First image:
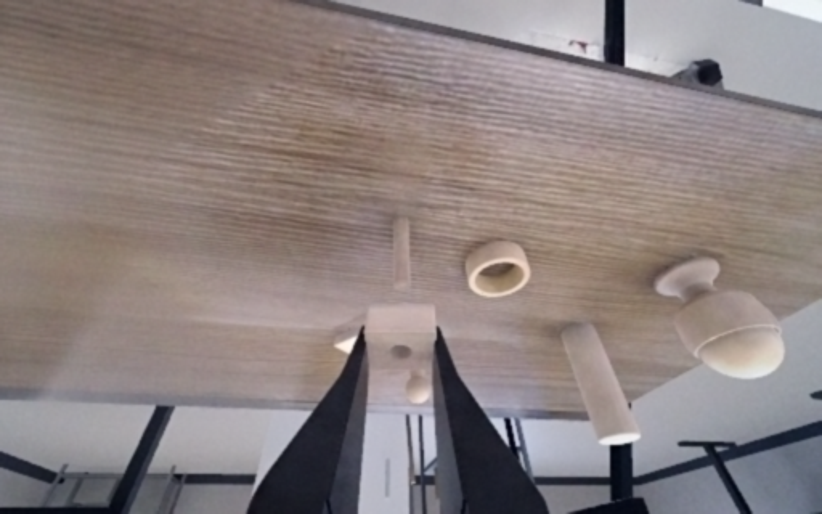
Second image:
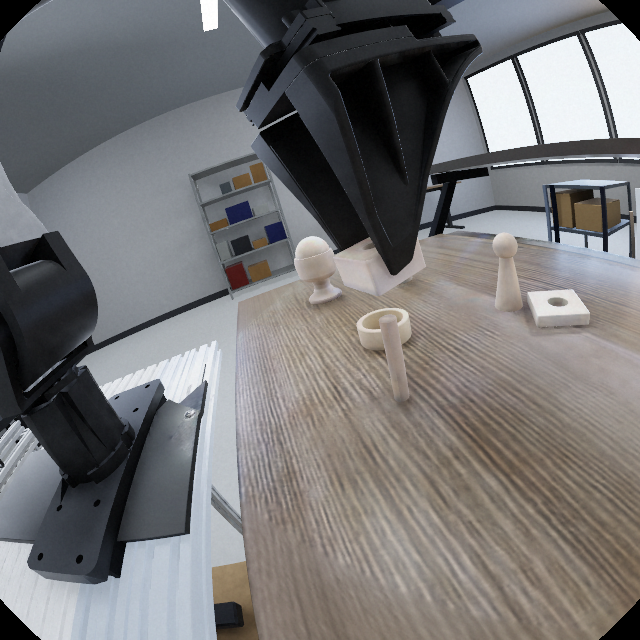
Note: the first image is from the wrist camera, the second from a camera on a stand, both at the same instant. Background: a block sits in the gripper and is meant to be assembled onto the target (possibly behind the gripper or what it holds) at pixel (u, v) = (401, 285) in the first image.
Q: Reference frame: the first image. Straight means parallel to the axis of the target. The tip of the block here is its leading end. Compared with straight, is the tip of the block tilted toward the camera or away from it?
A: The tip is tilted 7° away from the camera.

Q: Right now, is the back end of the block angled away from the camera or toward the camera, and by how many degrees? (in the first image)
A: Toward the camera, 7 degrees

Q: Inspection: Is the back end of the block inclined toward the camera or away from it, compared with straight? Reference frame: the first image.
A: The back end is inclined 7° toward the camera.

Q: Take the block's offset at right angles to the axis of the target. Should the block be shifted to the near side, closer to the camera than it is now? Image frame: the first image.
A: Yes

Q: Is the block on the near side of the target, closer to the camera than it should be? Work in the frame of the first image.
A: No

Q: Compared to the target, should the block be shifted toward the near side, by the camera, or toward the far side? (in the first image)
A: Toward the near side, 2 mm.
